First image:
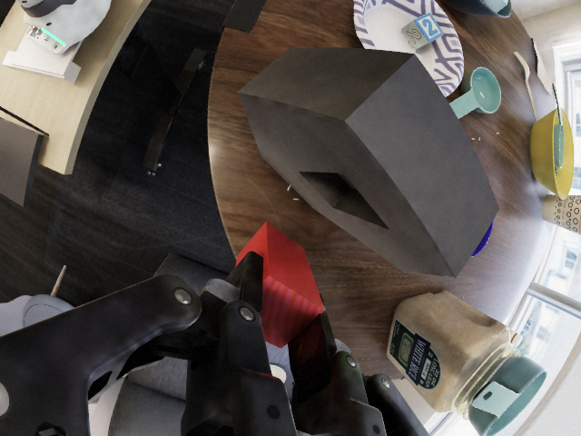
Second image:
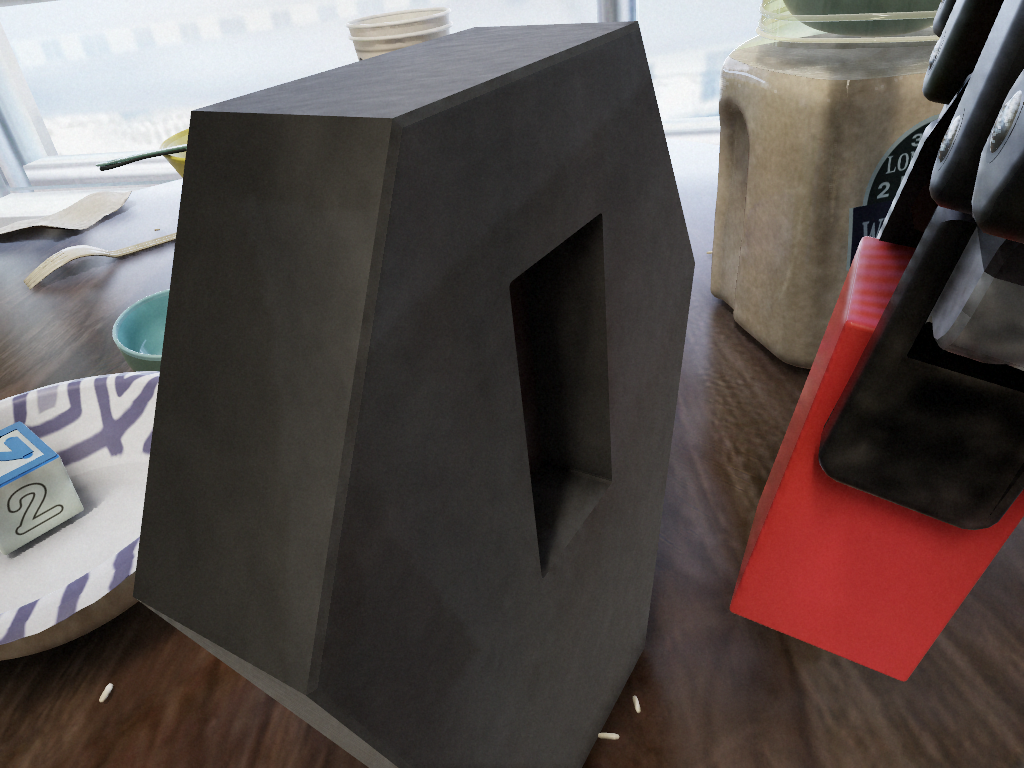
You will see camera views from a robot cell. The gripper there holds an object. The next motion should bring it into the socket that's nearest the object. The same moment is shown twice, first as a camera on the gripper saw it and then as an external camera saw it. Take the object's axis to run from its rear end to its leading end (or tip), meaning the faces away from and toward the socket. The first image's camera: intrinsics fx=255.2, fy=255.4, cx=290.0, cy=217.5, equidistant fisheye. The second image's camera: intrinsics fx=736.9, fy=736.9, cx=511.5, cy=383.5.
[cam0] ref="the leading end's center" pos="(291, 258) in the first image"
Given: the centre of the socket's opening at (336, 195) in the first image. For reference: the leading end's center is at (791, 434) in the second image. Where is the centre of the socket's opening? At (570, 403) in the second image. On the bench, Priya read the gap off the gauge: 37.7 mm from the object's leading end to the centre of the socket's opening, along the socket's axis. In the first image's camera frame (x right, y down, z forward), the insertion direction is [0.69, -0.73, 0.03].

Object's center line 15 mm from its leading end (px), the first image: (272, 279)
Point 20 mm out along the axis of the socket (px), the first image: (308, 224)
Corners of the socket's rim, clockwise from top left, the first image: (298, 171), (342, 173), (390, 230), (332, 207)
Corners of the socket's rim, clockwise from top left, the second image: (508, 283), (602, 210), (612, 482), (542, 580)
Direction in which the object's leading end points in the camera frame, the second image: [-0.90, -0.31, 0.30]
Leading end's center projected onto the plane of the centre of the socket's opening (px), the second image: (583, 386)
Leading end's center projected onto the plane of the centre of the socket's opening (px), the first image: (343, 202)
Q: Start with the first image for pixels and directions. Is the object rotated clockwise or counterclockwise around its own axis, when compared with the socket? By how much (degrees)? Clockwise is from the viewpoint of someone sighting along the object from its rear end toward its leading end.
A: 0 degrees
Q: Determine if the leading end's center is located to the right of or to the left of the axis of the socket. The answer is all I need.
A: Right
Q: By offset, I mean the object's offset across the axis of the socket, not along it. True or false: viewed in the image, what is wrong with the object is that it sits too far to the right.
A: True
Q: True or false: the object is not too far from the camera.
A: False
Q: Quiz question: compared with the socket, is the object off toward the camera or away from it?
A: Away from it
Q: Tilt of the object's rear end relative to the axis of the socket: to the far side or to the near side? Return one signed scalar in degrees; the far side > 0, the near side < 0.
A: +12
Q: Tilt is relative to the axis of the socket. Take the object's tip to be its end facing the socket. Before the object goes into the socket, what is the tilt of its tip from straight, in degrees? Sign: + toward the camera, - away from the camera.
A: +12°
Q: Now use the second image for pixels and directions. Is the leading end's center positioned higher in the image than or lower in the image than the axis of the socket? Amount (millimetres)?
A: Higher, 3.5 mm
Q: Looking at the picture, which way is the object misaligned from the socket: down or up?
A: Up
